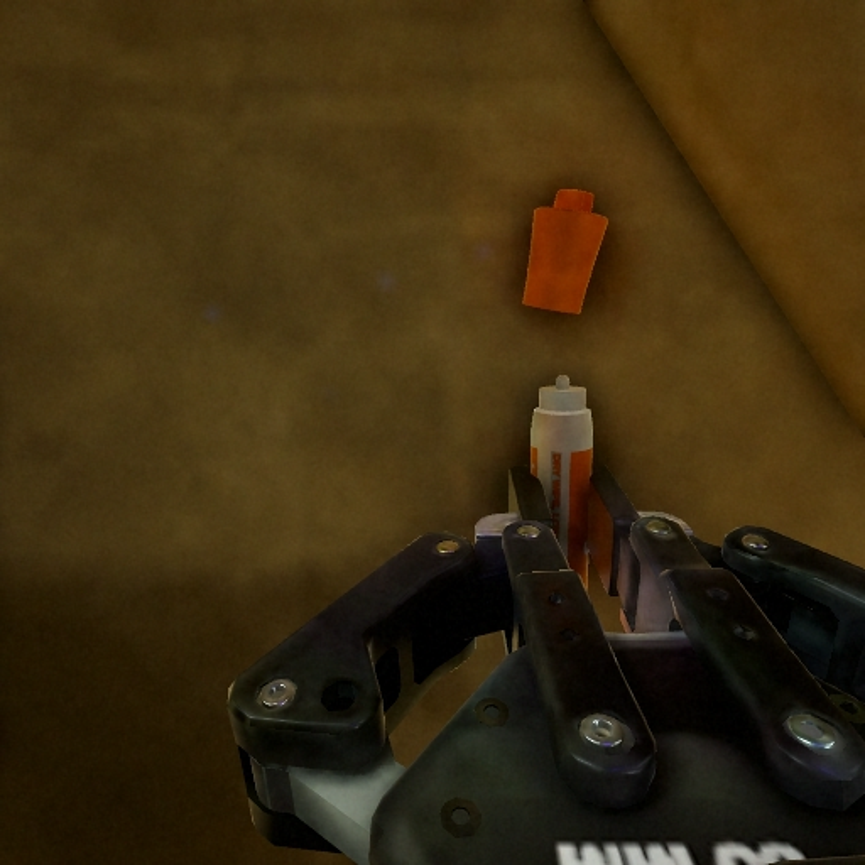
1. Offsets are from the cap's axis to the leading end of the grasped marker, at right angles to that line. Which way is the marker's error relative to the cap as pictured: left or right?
Right
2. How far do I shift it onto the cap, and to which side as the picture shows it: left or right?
6.9 mm to the left
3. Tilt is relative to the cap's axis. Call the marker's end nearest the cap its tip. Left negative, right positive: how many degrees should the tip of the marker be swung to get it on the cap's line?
11°
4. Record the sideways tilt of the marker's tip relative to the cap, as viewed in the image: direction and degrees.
Left, 11°
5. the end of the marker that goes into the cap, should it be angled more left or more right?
right
